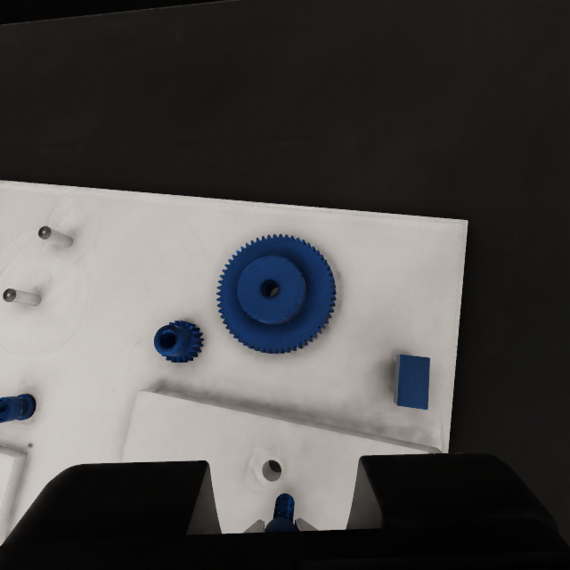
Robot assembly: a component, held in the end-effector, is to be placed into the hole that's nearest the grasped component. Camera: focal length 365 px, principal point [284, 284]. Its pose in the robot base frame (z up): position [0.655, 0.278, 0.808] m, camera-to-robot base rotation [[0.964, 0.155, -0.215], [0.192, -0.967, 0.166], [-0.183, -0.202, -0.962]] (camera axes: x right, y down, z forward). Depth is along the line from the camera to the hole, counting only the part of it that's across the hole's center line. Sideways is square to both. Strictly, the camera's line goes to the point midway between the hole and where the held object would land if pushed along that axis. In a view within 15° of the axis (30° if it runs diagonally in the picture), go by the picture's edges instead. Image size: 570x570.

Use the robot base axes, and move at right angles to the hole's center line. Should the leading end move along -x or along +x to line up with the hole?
-x
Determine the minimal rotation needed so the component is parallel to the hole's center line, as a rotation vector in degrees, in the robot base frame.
[-10, -8, 0]
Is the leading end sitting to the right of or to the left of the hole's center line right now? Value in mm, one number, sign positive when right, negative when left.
11.9
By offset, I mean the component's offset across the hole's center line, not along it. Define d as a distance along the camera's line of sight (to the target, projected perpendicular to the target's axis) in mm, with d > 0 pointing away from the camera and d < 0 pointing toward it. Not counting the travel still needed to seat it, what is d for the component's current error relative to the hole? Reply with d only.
5.3
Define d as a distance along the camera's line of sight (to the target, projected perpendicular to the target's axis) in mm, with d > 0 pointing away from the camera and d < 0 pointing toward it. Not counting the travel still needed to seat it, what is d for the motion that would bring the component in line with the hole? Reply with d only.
-5.3
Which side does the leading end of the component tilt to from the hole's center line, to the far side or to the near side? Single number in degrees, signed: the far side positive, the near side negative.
-7
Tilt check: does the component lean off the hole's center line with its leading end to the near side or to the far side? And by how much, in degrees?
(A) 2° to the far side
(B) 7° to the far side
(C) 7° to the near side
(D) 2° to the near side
C
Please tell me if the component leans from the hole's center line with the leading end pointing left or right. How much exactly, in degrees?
11° left
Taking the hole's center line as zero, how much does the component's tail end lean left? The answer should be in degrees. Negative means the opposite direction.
-11
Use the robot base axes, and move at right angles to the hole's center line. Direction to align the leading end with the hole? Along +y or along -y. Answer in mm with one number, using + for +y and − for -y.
9.4
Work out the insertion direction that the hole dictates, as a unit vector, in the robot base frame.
[0.00, 0.00, -1.00]
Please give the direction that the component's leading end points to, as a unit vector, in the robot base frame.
[-0.14, 0.18, -0.97]
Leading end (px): [285, 502]
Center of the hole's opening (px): [271, 470]
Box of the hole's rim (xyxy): [262, 460, 281, 481]
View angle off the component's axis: 31°
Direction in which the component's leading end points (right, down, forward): [0.07, 0.00, 1.00]
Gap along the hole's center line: 4.6 mm
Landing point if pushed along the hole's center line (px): [287, 498]
